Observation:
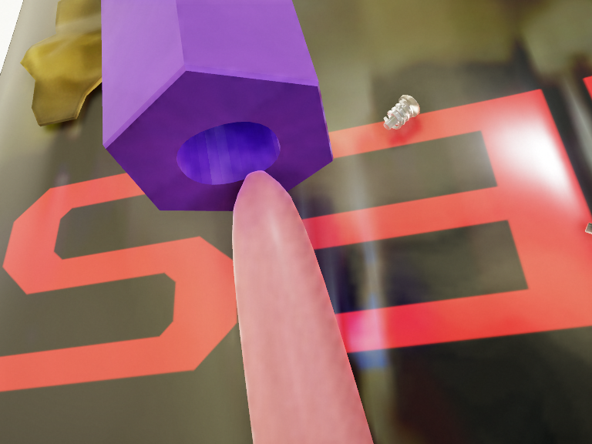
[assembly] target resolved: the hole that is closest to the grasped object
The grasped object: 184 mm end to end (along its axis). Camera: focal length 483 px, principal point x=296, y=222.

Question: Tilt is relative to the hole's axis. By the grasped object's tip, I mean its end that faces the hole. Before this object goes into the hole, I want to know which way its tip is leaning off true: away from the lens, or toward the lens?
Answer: Toward the lens
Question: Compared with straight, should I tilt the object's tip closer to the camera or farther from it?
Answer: Farther from the camera.
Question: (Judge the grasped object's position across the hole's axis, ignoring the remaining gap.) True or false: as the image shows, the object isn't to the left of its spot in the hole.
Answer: True
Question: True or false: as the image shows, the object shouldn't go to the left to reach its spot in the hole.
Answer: False
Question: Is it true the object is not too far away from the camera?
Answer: No
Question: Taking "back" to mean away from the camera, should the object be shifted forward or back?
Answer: forward
